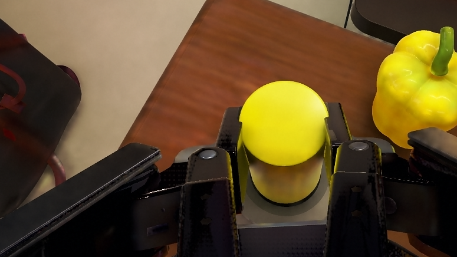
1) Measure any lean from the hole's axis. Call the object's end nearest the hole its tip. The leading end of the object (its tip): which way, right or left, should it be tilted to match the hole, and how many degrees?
Left, 5°

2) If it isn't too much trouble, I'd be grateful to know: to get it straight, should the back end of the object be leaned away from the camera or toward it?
Away

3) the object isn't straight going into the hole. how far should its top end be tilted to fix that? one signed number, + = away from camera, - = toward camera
+6°

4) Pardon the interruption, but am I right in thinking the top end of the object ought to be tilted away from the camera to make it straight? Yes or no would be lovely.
Yes
